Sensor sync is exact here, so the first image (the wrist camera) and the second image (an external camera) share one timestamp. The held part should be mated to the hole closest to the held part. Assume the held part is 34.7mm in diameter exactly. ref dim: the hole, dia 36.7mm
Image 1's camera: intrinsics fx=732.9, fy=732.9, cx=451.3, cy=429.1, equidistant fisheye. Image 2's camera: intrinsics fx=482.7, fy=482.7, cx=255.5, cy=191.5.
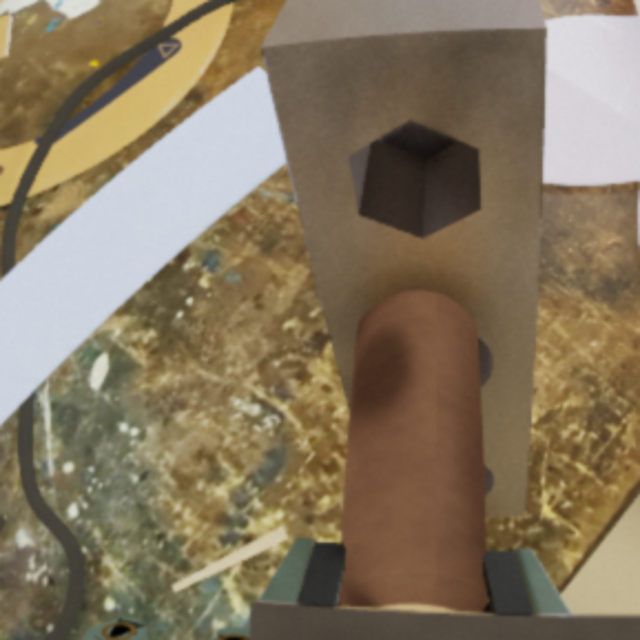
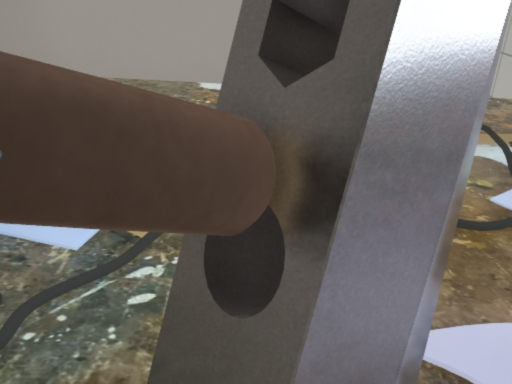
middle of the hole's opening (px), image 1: (435, 365)
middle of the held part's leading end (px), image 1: (417, 326)
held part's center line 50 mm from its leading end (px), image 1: (415, 474)
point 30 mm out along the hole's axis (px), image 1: (433, 442)
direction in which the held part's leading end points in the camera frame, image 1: [-0.01, -0.82, 0.57]
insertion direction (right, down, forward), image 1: [0.00, -0.81, 0.59]
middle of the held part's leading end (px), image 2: (239, 177)
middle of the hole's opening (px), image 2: (240, 255)
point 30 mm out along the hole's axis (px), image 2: (154, 250)
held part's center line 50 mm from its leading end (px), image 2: (74, 150)
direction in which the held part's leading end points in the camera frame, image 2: [0.73, 0.10, 0.68]
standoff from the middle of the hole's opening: 5.0 mm
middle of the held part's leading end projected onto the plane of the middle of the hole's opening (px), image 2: (252, 179)
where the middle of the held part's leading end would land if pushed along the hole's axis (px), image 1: (418, 314)
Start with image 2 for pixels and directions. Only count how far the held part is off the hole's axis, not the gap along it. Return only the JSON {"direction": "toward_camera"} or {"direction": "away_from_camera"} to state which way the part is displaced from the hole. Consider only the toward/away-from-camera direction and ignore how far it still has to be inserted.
{"direction": "toward_camera"}
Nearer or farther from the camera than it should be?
nearer
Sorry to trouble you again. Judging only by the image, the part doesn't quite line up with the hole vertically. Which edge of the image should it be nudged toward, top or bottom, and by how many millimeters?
Bottom, 23.1 mm
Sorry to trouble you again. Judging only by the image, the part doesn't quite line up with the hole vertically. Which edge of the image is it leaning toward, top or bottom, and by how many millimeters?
Top, 23.1 mm
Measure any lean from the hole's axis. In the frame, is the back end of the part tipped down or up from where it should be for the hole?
down
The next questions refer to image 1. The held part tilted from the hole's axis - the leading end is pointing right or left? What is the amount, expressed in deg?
left, 1°
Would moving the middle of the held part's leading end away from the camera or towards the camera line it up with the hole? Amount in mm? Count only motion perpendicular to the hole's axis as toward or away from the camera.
away, 22.3 mm
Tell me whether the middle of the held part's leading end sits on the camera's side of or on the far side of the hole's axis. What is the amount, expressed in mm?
camera's side, 22.3 mm
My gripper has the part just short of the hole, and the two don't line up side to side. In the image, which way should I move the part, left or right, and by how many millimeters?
Right, 5.9 mm
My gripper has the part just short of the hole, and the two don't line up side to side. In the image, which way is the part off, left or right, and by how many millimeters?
Left, 5.9 mm
